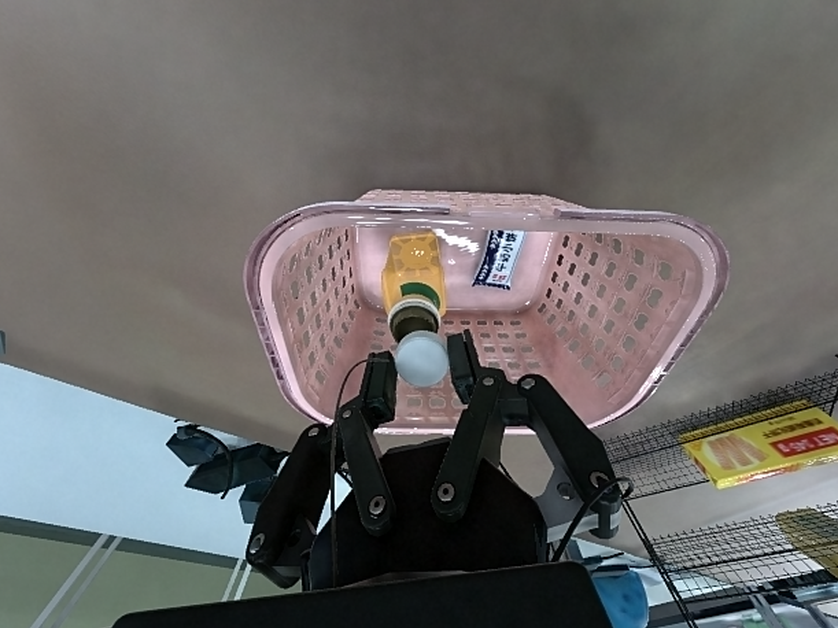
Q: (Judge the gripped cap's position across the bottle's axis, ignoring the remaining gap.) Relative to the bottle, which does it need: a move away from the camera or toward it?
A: toward
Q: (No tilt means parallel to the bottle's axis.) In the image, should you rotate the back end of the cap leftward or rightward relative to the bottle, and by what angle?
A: Rightward, 5°
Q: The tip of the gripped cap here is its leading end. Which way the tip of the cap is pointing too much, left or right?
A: It points too much to the right.
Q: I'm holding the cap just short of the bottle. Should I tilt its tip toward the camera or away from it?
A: Toward the camera.
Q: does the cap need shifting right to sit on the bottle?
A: no
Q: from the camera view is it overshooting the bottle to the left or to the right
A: to the right
